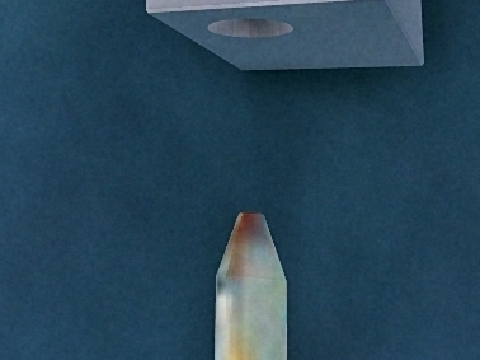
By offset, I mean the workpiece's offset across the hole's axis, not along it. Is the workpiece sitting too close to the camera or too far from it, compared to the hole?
Too far
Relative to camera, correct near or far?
Near
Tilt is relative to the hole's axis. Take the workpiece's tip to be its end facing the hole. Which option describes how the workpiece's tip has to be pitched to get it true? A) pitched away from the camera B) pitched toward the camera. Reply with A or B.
B
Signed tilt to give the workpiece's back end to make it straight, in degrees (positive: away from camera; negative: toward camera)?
+5°
